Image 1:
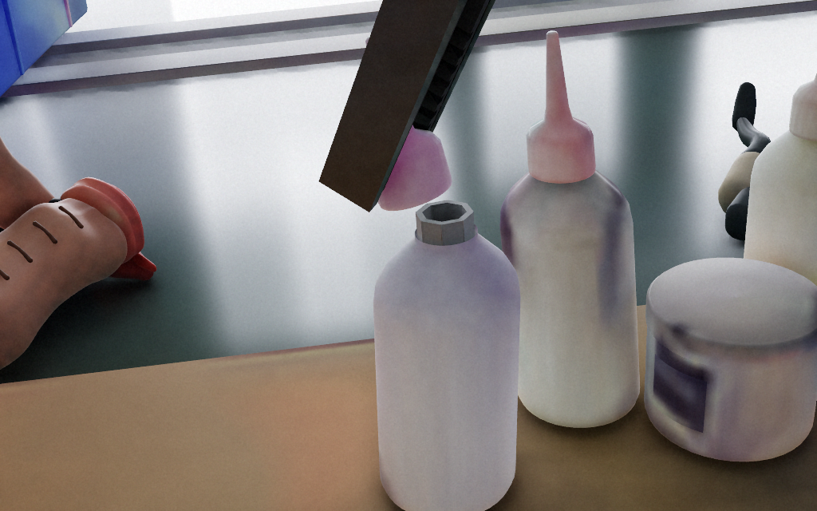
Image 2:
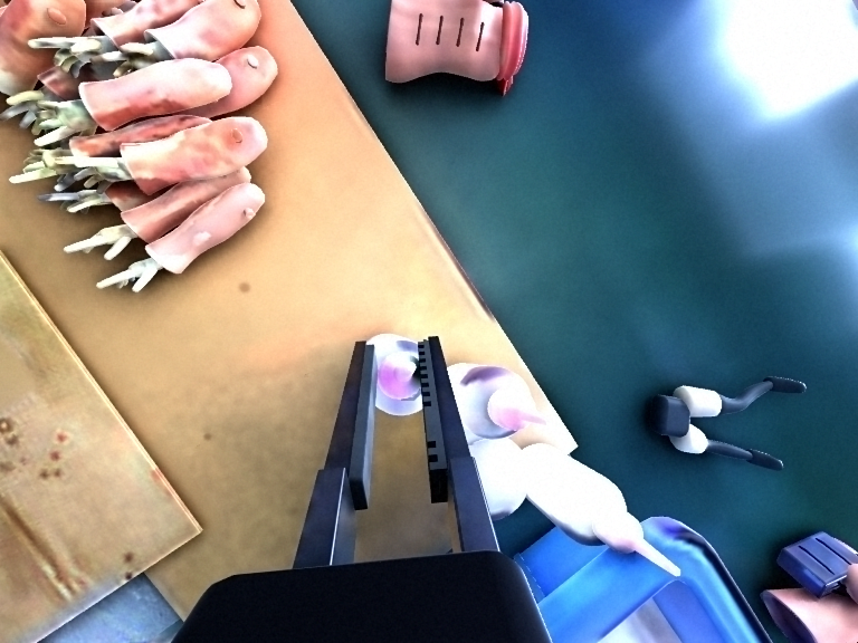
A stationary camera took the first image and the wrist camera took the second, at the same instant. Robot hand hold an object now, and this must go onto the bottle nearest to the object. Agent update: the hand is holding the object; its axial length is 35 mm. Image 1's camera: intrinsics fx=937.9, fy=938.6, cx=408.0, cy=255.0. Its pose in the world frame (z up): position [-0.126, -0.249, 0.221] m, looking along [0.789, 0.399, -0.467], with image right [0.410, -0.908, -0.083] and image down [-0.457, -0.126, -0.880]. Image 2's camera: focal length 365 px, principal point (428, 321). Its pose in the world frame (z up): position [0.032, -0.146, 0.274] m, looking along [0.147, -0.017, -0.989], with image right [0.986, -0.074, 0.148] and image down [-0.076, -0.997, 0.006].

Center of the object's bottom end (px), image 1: (416, 196)
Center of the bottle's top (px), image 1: (444, 211)
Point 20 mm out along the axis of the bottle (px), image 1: (437, 125)
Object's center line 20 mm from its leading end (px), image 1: (390, 107)
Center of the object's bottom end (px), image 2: (398, 376)
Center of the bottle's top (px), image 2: (408, 385)
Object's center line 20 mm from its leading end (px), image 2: (404, 371)
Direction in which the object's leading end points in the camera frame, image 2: [-0.17, 0.23, 0.96]
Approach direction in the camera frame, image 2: [-0.15, -0.01, 0.99]
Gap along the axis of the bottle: 4.9 mm
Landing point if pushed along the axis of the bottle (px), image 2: (397, 374)
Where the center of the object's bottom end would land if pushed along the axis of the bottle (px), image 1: (418, 216)
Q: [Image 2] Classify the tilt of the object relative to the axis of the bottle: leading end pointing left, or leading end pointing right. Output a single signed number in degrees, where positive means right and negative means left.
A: -1
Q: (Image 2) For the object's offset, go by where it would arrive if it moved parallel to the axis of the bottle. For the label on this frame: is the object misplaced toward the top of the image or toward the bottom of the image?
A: Top
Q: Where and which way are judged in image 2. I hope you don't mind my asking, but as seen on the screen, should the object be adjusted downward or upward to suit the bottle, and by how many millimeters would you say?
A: Downward, 4.3 mm
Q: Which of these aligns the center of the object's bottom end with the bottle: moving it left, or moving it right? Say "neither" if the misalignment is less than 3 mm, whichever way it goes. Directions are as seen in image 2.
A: Right
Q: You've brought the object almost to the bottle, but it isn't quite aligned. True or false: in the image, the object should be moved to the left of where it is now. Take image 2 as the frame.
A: False
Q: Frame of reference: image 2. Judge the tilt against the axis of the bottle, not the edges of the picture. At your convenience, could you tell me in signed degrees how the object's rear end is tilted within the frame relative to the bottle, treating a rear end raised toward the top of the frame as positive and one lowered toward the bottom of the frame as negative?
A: +14°
